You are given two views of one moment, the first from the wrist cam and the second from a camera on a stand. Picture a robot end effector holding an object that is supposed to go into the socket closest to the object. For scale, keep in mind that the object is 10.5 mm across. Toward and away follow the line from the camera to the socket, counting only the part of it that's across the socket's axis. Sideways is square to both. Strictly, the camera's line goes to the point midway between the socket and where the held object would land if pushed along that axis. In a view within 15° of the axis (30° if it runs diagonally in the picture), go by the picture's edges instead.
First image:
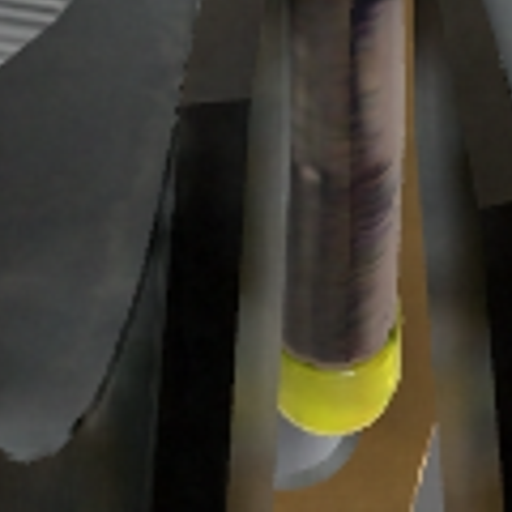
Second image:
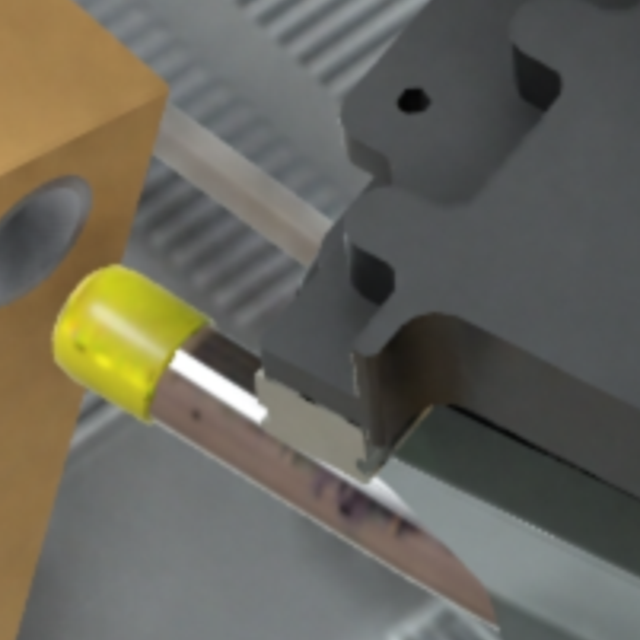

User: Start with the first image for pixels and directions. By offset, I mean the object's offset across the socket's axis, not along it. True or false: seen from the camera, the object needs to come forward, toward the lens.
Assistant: False
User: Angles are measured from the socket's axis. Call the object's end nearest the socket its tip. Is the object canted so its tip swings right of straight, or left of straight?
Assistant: Right
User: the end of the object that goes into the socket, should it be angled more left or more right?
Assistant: left
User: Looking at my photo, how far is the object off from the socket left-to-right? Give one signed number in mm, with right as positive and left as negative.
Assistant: +3.2 mm
